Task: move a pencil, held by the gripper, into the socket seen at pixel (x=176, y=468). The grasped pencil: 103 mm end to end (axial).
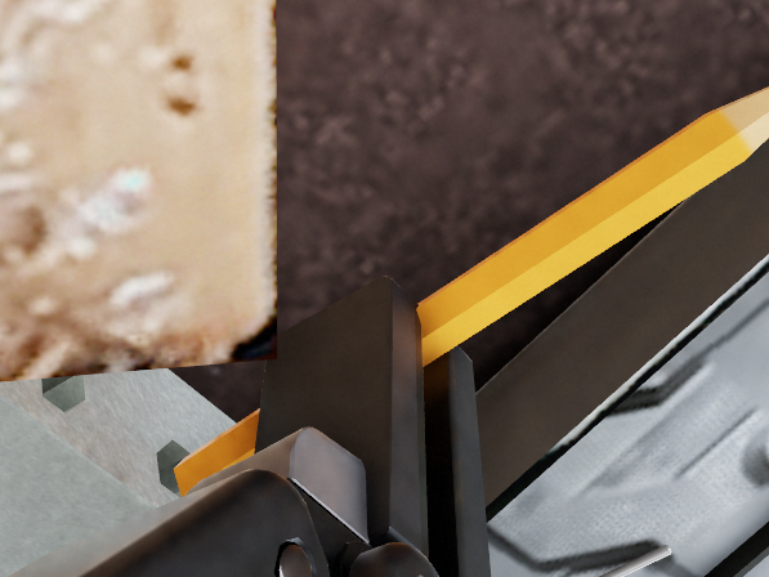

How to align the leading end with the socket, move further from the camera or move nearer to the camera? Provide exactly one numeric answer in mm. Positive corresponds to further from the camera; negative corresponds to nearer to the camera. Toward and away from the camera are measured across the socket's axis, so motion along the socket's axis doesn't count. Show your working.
Leading end at [191, 483], socket at [176, 468]
Gap along the axis ≈ 11.6 mm
Pushed straight in, it lands at [137, 509]
Its miss has a component of 50.7 px nearer to the camera
Scale that way ≈ 4.79 px/mm
Offset = 50.7 / 4.79 = 10.6 mm
Answer: 10.6
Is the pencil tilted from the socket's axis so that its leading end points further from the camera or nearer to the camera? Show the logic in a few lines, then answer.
If it were straight, the pencil would be seen about 47° from end-on
It's seen about 59° from end-on
Its rear end leans 59 - 47 = 12° further from the camera, so its leading end points nearer to the camera
Answer: nearer
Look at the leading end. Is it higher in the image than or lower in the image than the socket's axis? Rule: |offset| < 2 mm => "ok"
lower
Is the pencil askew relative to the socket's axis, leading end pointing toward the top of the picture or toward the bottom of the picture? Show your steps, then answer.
Leading end at [191, 483]
50 mm back along its center line: [478, 297]
If it were straight, that would be at [477, 350]
The difference has a component of 48.7 px toward the top of the picture
At about 8.28 px/mm, that's 48.7 / 8.28 = 5.9 mm
Its rear end leans asin(5.9 / 50) = 7° that way, so its leading end points toward the bottom of the picture
Answer: down
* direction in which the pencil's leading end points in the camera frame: [-0.78, 0.58, 0.23]
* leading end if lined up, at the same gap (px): [228, 443]
